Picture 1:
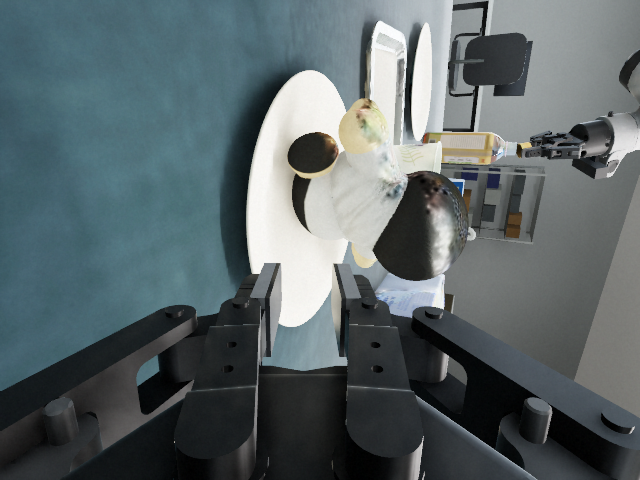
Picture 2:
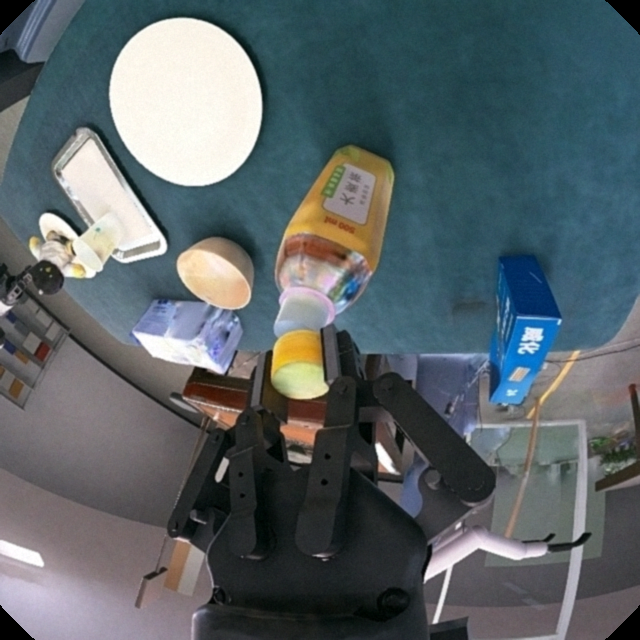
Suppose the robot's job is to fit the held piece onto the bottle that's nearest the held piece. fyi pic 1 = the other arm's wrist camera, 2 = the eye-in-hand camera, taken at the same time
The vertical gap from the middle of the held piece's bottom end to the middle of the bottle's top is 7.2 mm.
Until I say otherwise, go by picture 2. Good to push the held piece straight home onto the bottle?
No. Swing the held piece's rear end 13° to the left and 18° further from the camera, pivoting on its leading end. Move the held piece 6.4 mm to the left and 1.3 mm nearer to the camera. Then slide it straight on.
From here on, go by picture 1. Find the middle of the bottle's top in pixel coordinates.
[516, 149]
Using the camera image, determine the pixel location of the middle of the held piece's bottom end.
[519, 150]
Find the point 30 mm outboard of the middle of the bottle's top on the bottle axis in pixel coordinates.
[531, 149]
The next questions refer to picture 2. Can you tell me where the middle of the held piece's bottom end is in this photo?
[303, 351]
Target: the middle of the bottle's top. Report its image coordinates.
[296, 335]
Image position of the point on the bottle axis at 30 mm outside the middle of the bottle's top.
[279, 384]
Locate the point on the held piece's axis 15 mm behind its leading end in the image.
[303, 373]
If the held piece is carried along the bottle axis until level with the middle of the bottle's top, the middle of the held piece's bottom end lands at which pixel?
[307, 340]
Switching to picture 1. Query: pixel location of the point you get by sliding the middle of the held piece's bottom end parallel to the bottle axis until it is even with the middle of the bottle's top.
[515, 150]
